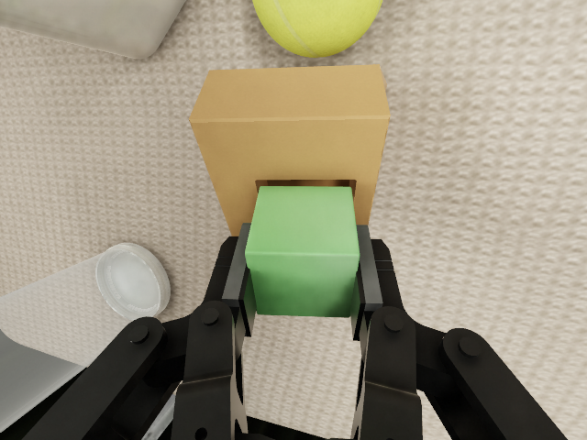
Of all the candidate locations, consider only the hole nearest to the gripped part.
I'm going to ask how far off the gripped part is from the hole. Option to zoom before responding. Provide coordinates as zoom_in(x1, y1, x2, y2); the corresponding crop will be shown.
zoom_in(220, 90, 480, 350)
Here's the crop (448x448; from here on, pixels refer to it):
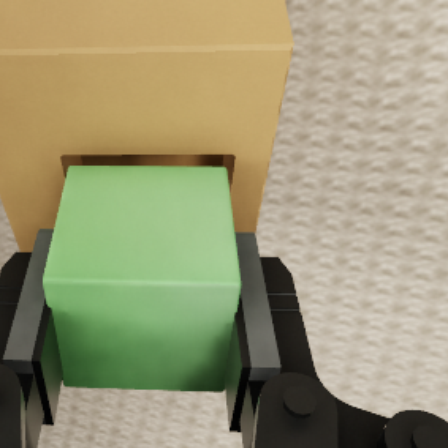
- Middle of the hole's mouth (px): (149, 210)
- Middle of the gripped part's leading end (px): (147, 223)
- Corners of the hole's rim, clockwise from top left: (59, 155), (235, 154), (222, 255), (81, 254)
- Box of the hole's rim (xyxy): [59, 154, 235, 255]
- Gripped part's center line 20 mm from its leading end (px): (144, 283)
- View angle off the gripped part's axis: 42°
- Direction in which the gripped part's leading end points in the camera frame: [0.06, -0.67, 0.74]
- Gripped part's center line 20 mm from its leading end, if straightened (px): (144, 292)
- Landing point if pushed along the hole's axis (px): (148, 200)
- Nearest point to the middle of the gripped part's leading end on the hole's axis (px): (148, 233)
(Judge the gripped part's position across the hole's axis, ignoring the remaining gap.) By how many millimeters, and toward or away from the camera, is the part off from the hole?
4.1 mm toward the camera.
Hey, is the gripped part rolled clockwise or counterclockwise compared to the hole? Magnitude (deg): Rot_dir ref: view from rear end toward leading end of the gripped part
1° clockwise
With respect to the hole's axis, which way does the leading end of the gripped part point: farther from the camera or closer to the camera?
Farther
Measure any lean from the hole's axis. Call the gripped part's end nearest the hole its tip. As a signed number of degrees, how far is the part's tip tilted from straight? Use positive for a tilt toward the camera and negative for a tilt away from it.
-10°
